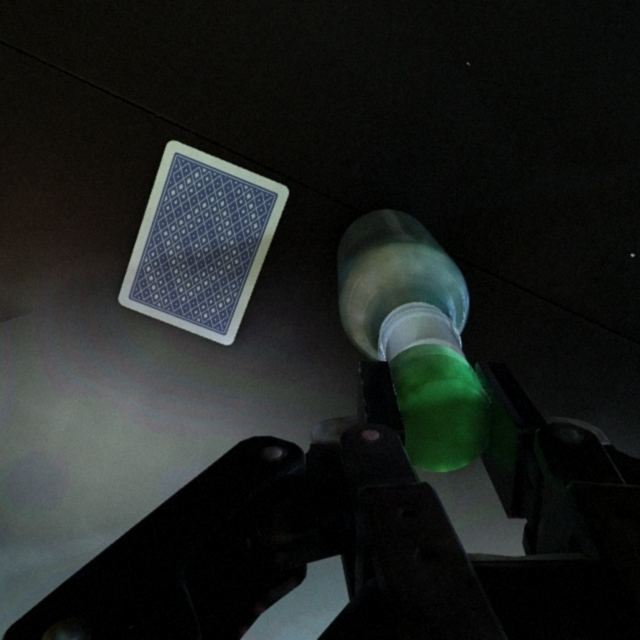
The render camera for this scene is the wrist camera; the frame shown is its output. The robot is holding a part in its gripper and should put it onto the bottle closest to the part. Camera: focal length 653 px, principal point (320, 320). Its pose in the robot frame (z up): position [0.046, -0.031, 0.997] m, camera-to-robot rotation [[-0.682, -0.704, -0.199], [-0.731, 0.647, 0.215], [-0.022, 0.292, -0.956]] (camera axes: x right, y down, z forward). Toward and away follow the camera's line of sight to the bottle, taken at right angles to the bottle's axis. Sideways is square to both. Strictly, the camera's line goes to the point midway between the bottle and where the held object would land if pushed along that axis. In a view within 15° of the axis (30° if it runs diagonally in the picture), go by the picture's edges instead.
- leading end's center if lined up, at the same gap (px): (430, 376)
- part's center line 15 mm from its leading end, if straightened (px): (434, 410)
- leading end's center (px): (426, 386)
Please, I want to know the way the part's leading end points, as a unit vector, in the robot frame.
[0.05, -0.01, -1.00]
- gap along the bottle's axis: 1 mm
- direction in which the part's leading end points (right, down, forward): [-0.01, -0.33, 0.94]
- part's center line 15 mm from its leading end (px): (436, 413)
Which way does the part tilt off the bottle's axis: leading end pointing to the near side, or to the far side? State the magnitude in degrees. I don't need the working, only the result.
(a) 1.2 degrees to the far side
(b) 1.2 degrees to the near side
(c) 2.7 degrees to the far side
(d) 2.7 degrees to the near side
d
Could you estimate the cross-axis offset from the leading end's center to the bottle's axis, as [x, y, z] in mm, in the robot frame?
[1.5, -2.7, 0.0]
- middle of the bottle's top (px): (429, 375)
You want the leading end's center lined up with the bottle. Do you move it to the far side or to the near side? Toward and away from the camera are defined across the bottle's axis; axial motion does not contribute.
near side
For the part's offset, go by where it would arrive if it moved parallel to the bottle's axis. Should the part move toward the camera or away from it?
toward
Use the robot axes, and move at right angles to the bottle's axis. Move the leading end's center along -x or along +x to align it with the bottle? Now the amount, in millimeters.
+x, 2 mm
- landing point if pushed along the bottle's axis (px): (426, 385)
